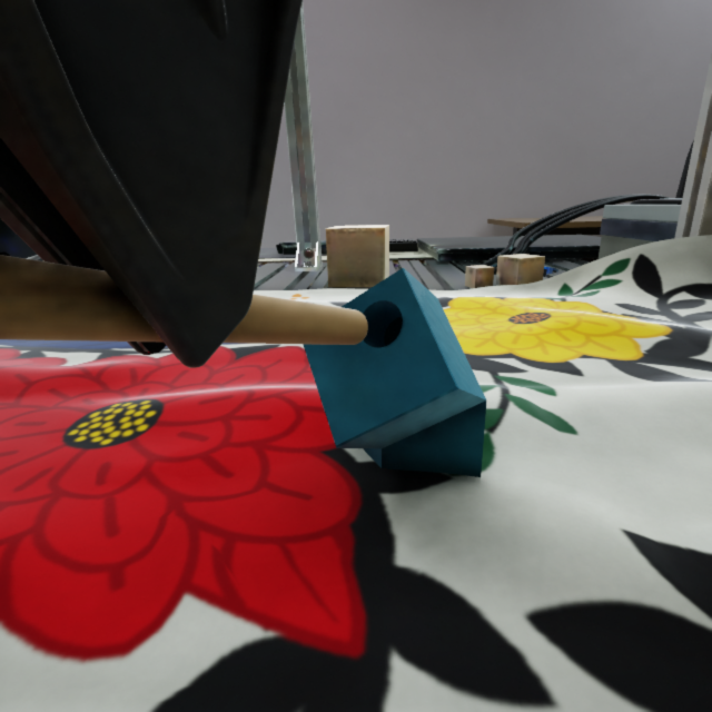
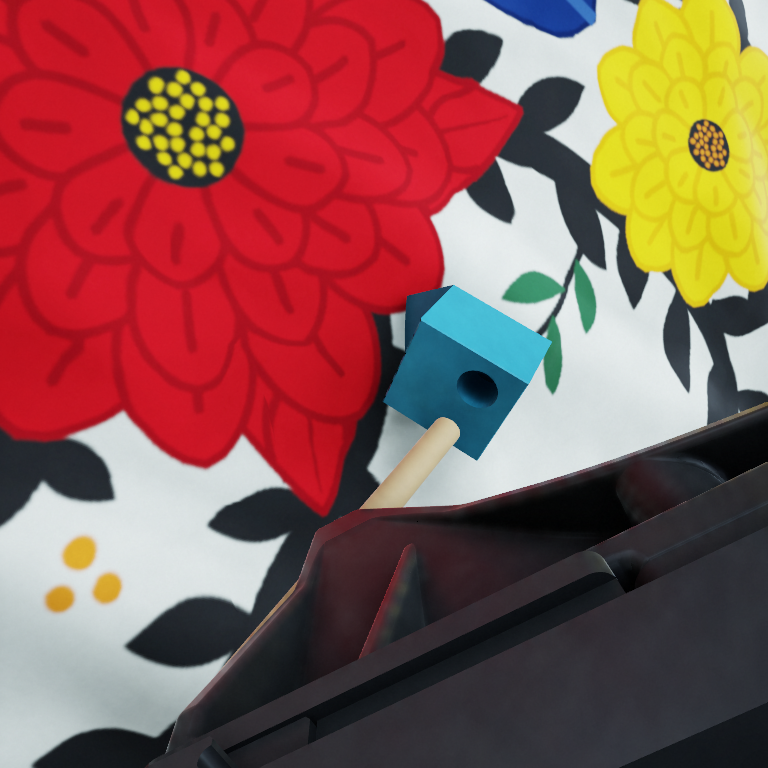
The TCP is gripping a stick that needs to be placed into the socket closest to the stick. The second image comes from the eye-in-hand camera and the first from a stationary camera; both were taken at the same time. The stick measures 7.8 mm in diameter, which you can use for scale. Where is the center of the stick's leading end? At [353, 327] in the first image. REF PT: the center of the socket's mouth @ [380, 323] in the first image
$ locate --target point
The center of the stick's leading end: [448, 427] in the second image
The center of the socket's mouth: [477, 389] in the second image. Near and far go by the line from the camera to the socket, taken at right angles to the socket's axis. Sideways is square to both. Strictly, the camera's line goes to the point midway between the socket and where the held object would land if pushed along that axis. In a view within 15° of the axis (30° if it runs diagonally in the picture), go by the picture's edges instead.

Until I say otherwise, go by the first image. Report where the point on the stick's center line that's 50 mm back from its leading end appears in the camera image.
[149, 310]
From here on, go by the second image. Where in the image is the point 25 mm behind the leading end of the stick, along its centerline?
[398, 488]
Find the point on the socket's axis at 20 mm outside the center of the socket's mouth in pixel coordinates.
[451, 427]
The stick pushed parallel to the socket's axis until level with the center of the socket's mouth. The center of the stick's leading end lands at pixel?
[467, 399]
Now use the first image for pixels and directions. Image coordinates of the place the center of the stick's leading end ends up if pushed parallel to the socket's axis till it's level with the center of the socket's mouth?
[384, 342]
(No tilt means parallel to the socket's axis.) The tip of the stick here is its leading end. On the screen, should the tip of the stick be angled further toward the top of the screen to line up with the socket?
No
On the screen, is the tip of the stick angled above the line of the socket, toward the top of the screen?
Yes
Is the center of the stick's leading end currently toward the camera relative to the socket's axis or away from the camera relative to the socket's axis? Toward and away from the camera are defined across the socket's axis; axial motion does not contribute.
toward
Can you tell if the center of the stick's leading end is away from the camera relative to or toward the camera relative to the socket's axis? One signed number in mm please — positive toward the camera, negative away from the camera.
3.4
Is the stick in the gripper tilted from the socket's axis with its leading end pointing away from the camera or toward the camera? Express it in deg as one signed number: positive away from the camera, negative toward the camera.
5
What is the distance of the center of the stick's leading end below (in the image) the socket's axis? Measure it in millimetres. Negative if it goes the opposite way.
3.6
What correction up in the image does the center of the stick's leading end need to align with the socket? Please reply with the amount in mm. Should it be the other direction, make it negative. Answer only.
3.6
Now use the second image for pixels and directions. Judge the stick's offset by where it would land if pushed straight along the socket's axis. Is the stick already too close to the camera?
No
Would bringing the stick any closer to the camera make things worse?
No
